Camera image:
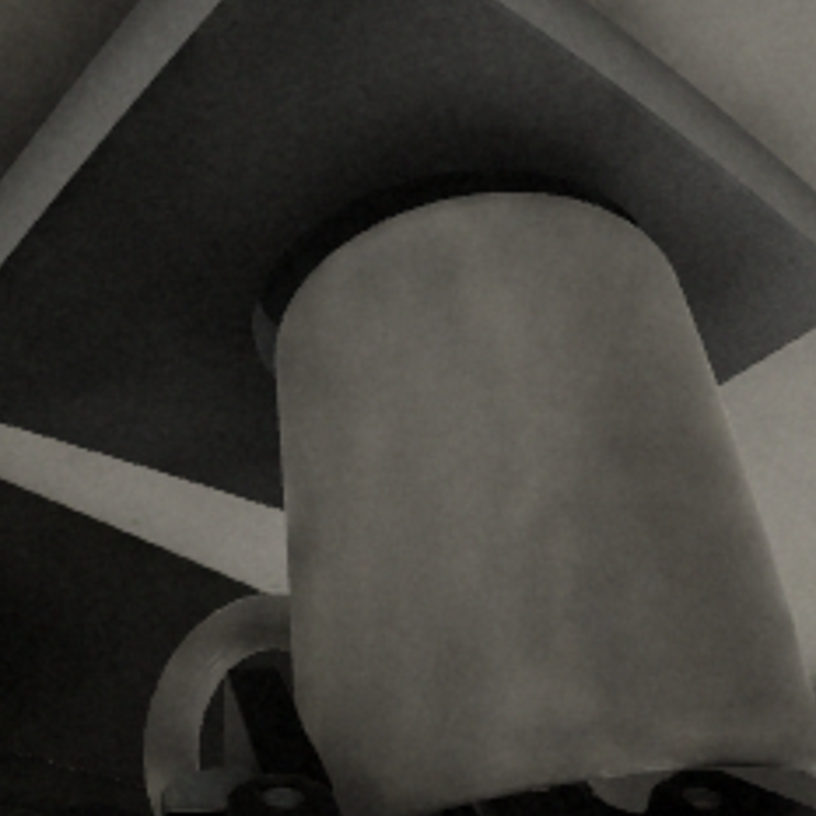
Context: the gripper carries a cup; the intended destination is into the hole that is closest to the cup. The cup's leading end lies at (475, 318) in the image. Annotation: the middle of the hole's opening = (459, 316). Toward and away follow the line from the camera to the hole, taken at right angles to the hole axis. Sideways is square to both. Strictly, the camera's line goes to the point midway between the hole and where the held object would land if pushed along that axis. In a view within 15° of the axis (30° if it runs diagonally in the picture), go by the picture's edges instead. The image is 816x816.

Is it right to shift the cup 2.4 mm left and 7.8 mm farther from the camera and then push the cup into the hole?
Yes. It's already straight, so go ahead.
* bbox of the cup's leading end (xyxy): [283, 184, 661, 422]
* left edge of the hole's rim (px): (260, 357)
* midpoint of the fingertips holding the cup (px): (324, 729)
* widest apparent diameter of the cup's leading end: 382 px
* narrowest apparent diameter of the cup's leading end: 230 px
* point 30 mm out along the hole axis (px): (490, 473)
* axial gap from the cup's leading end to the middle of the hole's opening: 6.9 mm
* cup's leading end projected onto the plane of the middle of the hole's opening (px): (467, 283)
